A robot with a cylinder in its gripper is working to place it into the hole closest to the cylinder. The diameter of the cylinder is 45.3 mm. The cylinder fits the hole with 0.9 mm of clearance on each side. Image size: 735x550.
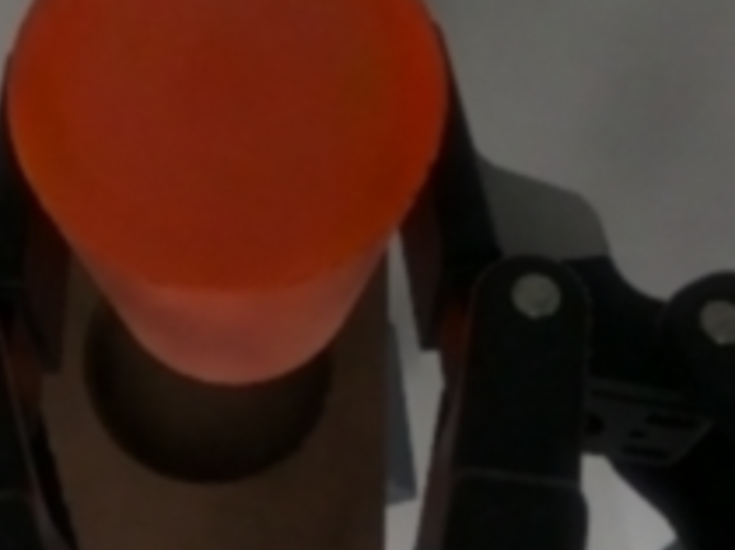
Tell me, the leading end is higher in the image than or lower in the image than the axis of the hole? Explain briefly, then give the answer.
Leading end at (233, 260), hole at (207, 360)
Gap along the axis ≈ 8.6 mm
Pushed straight in, it lands at (235, 268)
Its miss has a component of 92.3 px up in the image
Scale that way ≈ 5.22 px/mm
Offset = 92.3 / 5.22 = 17.7 mm
So: Higher
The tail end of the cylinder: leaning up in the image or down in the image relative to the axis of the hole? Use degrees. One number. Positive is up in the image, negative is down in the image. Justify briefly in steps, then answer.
Leading end at (233, 260)
50 mm back along its center line: (230, 170)
If it were straight, that would be at (224, 190)
The difference has a component of 20.4 px up in the image
At about 7.38 px/mm, that's 20.4 / 7.38 = 2.8 mm
Its tail end leans asin(2.8 / 50) = 3° that way, so its leading end points down in the image
So: +3
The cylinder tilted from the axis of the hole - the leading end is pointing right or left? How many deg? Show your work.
Leading end at (233, 260)
50 mm back along its center line: (230, 170)
If it were straight, that would be at (224, 190)
The difference has a component of 5.3 px right
At about 7.67 px/mm, that's 5.3 / 7.67 = 0.7 mm
Its tail end leans asin(0.7 / 50) = 1° that way, so its leading end points left
So: Left, 1 degree
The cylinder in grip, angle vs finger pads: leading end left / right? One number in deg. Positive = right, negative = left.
-1
